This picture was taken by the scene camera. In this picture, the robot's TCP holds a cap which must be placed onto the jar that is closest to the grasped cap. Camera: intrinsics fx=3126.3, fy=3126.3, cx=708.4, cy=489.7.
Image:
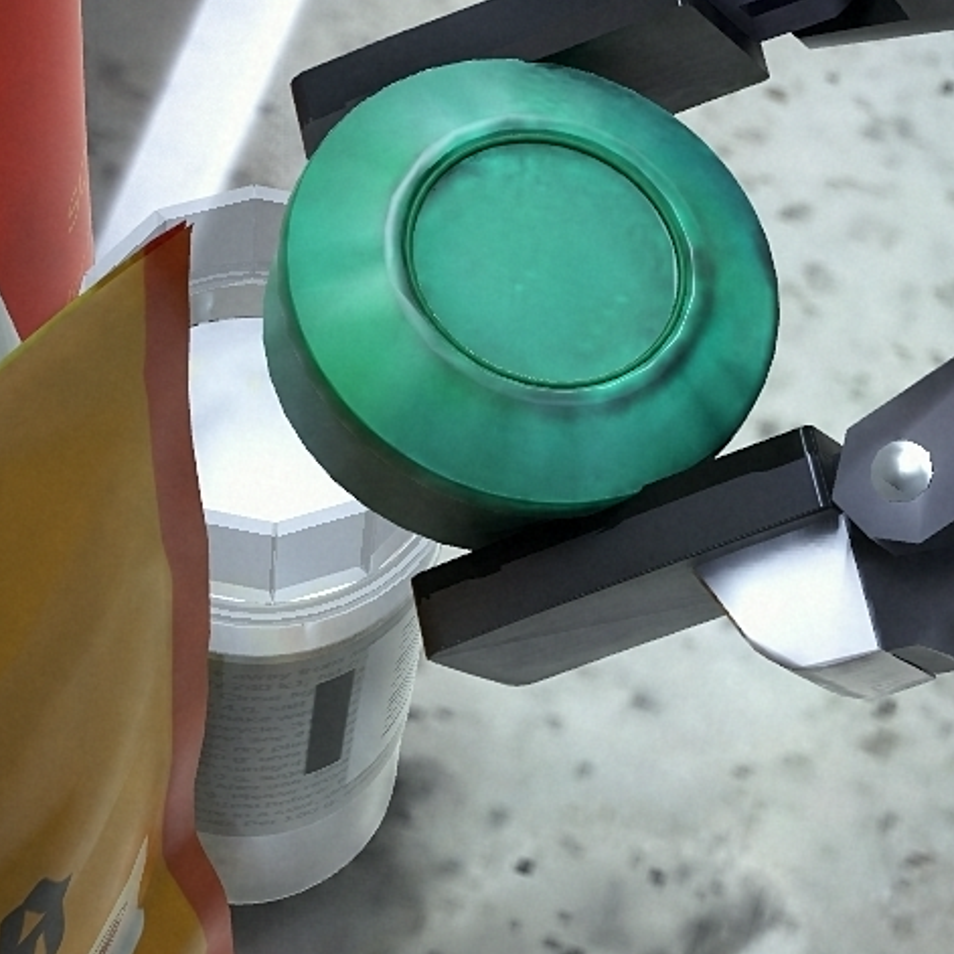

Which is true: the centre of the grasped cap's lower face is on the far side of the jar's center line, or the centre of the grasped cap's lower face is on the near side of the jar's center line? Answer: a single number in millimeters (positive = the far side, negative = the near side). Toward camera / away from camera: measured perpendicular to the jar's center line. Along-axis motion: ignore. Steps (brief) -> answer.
Leading end at [495, 344], jar at [265, 353]
Gap along the axis ≈ 11.1 mm
Pushed straight on, it lands at [484, 403]
Its miss has a component of 22.8 px to the near side
Scale that way ≈ 9.76 px/mm
Offset = 22.8 / 9.76 = 2.3 mm
So: -2.3
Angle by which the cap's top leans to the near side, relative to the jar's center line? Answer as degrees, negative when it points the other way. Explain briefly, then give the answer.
Leading end at [495, 344]
10 mm back along its center line: [519, 297]
If it were straight, that would be at [506, 287]
The difference has a component of 7.5 px to the near side
At about 10.26 px/mm, that's 7.5 / 10.26 = 0.7 mm
Its top leans asin(0.7 / 10) = 4° that way, so its leading end points to the far side
So: +4
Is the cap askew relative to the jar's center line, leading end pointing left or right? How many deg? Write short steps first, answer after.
Leading end at [495, 344]
10 mm back along its center line: [519, 297]
If it were straight, that would be at [506, 287]
The difference has a component of 13.7 px right
At about 11.86 px/mm, that's 13.7 / 11.86 = 1.2 mm
Its top leans asin(1.2 / 10) = 7° that way, so its leading end points left
So: 7° left
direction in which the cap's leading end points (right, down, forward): [-0.26, 0.36, 0.90]
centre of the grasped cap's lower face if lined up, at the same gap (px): [268, 293]
